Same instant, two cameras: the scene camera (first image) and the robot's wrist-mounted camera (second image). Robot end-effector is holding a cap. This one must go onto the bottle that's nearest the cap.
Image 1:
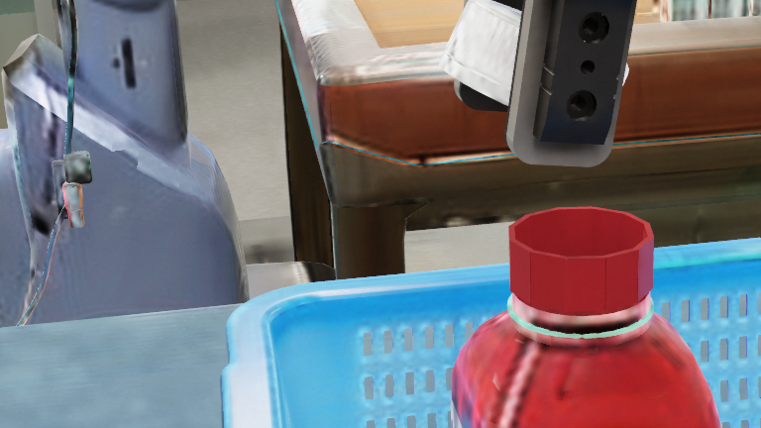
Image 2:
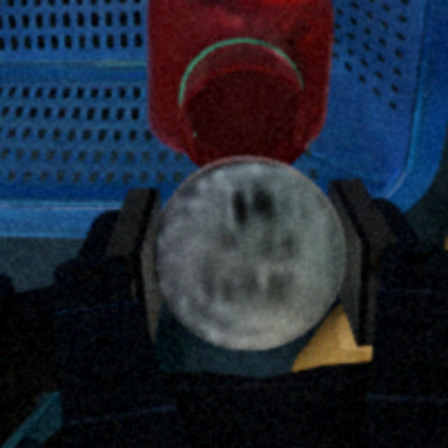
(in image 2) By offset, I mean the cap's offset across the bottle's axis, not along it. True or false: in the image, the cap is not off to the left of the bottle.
False
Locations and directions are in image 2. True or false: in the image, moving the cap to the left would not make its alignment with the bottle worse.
False
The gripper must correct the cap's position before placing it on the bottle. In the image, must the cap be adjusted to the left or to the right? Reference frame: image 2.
To the right
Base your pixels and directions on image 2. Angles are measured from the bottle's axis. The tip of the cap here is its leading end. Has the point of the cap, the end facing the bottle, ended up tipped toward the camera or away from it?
Away from it
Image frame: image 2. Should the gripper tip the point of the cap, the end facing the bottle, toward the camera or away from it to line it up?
Toward the camera
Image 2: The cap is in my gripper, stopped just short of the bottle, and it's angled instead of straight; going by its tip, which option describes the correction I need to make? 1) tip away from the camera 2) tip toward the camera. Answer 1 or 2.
2
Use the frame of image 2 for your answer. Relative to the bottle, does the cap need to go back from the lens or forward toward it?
Forward toward the lens, 13.6 mm.
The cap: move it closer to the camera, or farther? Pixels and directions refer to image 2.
Closer
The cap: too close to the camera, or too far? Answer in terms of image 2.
Too far
